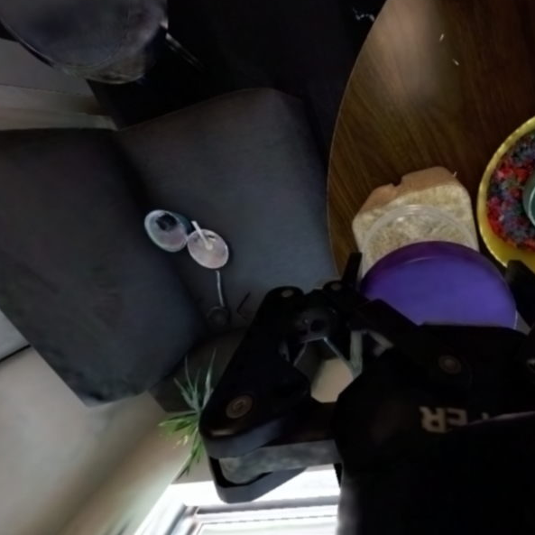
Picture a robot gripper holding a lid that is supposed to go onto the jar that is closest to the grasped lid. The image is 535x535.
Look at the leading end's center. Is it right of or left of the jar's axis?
right

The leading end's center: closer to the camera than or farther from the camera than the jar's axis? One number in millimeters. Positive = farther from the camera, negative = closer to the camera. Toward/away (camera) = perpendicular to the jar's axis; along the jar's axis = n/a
9.3

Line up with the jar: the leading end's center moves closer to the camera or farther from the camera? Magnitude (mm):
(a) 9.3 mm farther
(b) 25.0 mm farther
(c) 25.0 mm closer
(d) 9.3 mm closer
d

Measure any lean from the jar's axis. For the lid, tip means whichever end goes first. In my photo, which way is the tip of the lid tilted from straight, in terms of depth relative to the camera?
Toward the camera

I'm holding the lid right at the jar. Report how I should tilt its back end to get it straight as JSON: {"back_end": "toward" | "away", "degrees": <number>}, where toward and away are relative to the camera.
{"back_end": "toward", "degrees": 5}
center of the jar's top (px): [418, 270]
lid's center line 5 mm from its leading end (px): [431, 315]
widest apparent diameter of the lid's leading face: 153 px
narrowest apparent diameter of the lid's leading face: 123 px
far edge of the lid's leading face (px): [433, 364]
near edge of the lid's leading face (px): [426, 240]
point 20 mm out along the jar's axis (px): [419, 284]
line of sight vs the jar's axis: 28°
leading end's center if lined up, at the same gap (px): [419, 297]
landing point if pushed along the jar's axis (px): [427, 280]
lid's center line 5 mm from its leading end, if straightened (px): [431, 315]
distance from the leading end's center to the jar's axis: 11.1 mm
